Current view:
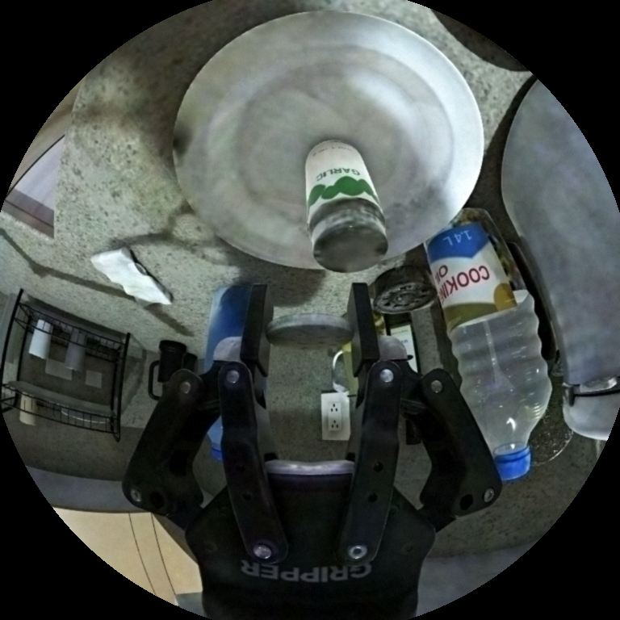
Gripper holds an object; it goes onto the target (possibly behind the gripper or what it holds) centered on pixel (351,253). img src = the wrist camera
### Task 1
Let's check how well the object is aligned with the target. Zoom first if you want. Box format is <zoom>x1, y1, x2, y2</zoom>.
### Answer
<zoom>200, 120, 490, 410</zoom>
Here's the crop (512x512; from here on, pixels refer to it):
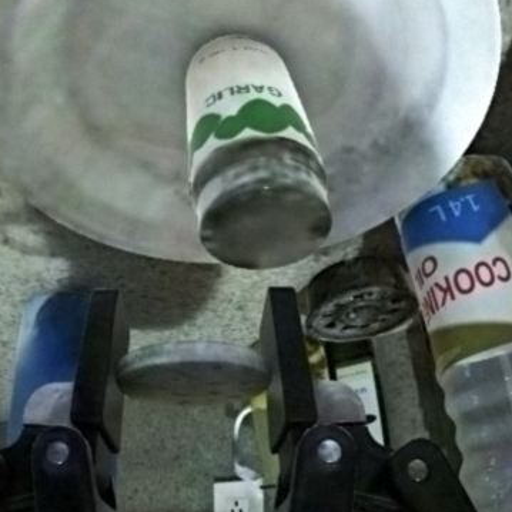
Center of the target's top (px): [267, 234]
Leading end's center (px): [193, 369]
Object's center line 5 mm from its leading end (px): [193, 388]
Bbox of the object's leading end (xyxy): [115, 338, 271, 391]
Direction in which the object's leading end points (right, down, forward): [-0.01, -0.91, 0.41]
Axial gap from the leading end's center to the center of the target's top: 42 mm
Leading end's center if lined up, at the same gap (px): [285, 365]
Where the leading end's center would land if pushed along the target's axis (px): [189, 236]
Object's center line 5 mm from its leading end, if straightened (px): [194, 388]

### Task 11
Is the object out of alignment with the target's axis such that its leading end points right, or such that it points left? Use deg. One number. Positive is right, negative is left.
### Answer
+0.7
